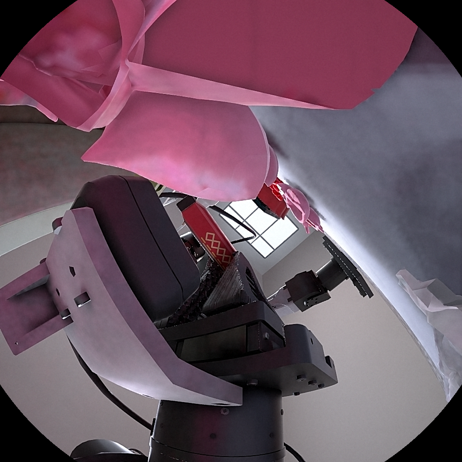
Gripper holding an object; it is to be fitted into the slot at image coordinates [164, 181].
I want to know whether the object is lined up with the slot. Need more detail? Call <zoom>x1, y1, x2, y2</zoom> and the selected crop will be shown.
<zoom>120, 130, 280, 290</zoom>
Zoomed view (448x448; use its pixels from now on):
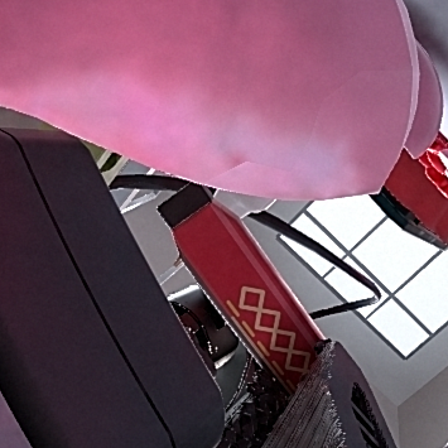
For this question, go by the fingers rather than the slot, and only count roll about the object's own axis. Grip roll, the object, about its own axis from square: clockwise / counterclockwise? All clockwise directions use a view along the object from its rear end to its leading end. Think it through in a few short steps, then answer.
Across its leading end, its midline runs from x=157, y=206 to x=198, y=176
Square in the fingers, that would run from x=159, y=205 to x=196, y=177
So it's rolled about 15° clockwise
=> Clockwise
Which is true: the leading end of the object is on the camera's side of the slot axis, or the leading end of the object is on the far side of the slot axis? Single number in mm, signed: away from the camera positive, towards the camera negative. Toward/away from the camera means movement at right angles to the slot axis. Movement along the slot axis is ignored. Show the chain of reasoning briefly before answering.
Leading end at x=177, y=191, slot at x=125, y=143
Gap along the axis ≈ 16.0 mm
Pushed straight in, it lands at x=134, y=151
Its miss has a component of 11.8 px away from the camera
Scale that way ≈ 0.96 px/mm
Offset = 11.8 / 0.96 = 12.3 mm
=> 12.3
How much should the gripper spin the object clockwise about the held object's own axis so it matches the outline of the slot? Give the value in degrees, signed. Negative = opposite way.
-10
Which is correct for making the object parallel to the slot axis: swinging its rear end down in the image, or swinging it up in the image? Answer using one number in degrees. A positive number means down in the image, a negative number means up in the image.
-12
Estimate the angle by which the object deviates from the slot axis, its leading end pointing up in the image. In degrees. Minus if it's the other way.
12
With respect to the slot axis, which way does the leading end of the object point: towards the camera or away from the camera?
Towards
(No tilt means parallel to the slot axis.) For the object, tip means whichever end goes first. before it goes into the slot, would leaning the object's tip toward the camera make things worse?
yes
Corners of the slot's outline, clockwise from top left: x=140, y=114, x=155, y=113, x=112, y=169, x=95, y=174
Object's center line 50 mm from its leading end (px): x=284, y=340
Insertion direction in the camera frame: [-0.72, -0.67, -0.17]
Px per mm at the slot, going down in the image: 4.2
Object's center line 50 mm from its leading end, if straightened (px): x=316, y=319
